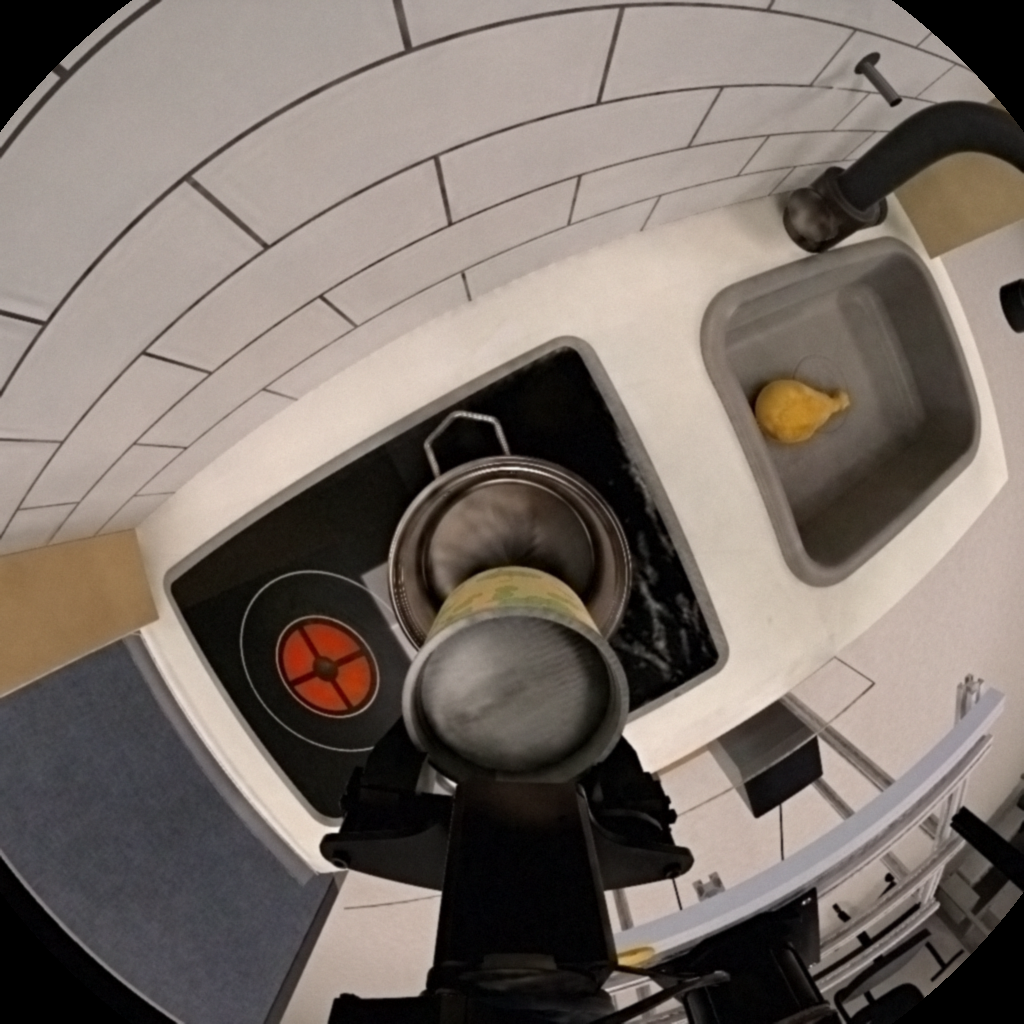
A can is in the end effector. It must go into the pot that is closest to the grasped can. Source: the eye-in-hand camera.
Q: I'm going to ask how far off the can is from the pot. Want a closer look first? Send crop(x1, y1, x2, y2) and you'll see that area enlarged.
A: crop(240, 310, 790, 860)
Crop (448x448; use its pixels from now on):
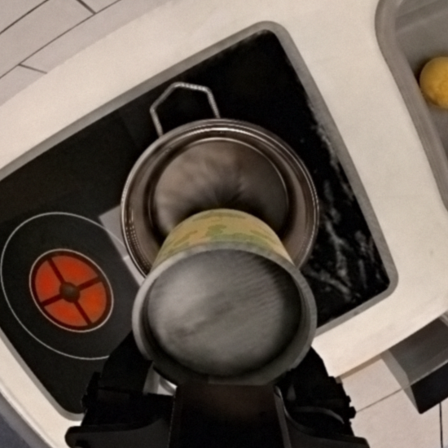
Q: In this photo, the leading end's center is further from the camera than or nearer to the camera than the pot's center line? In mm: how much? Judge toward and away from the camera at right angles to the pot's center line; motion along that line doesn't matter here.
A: further, 25 mm
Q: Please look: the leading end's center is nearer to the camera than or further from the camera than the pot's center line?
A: further
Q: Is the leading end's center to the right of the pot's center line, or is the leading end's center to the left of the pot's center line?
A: right
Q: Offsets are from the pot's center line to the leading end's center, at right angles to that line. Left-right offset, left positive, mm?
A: -1 mm
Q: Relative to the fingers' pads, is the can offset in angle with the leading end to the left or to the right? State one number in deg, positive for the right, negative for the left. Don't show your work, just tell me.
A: 0
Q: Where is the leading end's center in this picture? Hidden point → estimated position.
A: (222, 272)
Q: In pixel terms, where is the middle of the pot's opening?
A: (219, 222)
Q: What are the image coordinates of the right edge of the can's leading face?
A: (287, 270)
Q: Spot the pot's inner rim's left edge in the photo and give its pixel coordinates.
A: (125, 221)
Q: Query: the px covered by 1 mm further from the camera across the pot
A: 2.0
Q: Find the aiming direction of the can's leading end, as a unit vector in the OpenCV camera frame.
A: [-0.01, -0.09, 1.00]
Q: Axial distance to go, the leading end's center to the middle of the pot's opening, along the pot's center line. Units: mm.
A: Can't tell exactly when looking along the axis: roughly 0 to 10 mm. A look from the side would settle it.
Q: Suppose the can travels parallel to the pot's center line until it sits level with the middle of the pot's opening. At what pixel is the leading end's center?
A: (222, 270)
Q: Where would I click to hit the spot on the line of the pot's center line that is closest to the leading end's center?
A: (219, 223)
